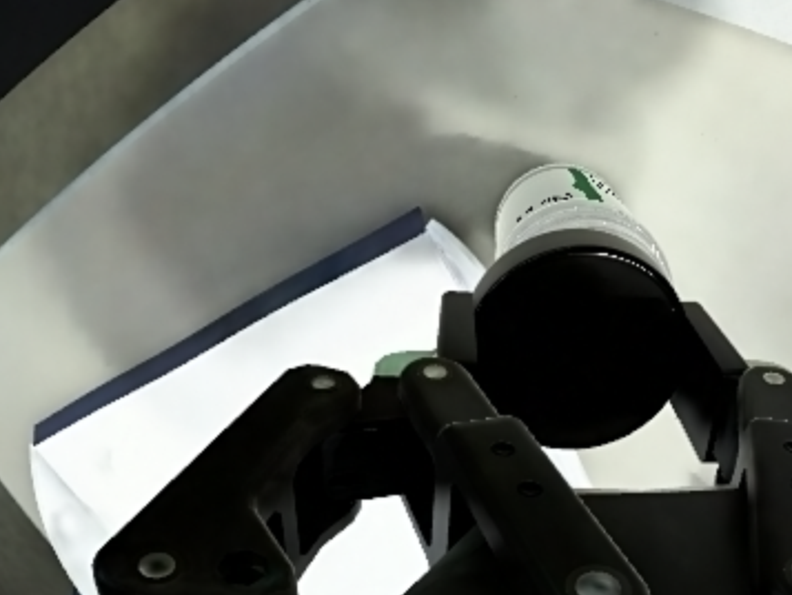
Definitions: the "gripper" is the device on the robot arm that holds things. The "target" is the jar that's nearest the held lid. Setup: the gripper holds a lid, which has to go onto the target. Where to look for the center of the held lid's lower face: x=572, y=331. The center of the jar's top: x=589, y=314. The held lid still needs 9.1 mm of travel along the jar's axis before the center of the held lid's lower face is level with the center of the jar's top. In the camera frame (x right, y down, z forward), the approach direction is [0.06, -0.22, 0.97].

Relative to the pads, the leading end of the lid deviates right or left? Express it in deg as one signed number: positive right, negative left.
2
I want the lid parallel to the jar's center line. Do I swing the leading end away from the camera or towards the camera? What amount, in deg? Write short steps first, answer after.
If it were straight, the lid would be seen about 21° from end-on
It's seen about 26° from end-on
Its back end leans 26 - 21 = 5° away from the camera, so its leading end points towards the camera
Answer: 5° away
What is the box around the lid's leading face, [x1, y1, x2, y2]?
[464, 227, 676, 422]
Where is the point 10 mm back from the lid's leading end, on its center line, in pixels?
x=577, y=350
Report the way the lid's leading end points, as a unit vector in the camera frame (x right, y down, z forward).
[0.02, -0.29, 0.96]
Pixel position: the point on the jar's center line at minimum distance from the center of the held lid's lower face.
x=593, y=326
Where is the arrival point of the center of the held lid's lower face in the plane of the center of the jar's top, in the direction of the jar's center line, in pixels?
x=568, y=318
